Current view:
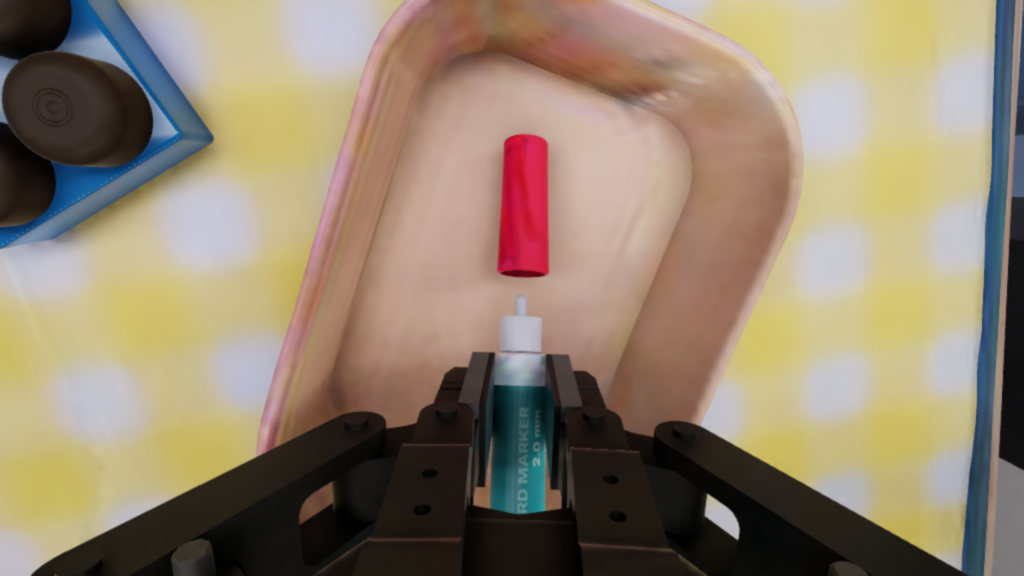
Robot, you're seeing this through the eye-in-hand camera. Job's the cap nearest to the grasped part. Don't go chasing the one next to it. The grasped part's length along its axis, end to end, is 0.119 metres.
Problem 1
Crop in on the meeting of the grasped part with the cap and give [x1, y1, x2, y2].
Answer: [420, 240, 620, 440]
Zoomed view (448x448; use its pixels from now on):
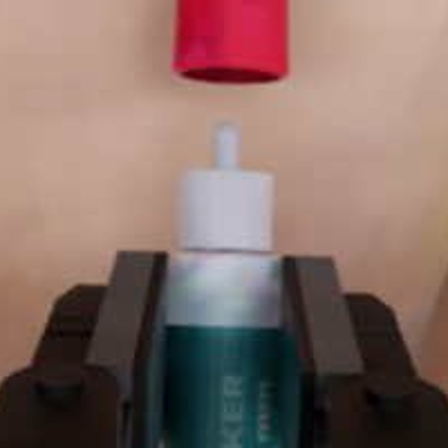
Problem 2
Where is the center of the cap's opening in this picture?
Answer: [230, 75]
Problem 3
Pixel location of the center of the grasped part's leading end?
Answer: [227, 121]
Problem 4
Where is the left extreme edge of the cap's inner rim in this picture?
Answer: [180, 74]
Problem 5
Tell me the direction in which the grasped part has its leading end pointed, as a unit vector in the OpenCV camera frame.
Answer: [0.02, -0.99, 0.15]
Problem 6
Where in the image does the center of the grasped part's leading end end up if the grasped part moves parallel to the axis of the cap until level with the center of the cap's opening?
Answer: [228, 73]
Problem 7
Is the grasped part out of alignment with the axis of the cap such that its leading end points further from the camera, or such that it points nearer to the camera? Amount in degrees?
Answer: 1° further
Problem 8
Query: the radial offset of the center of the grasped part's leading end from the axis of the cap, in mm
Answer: 1.7
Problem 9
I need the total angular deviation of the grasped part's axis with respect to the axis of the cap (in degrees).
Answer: 1
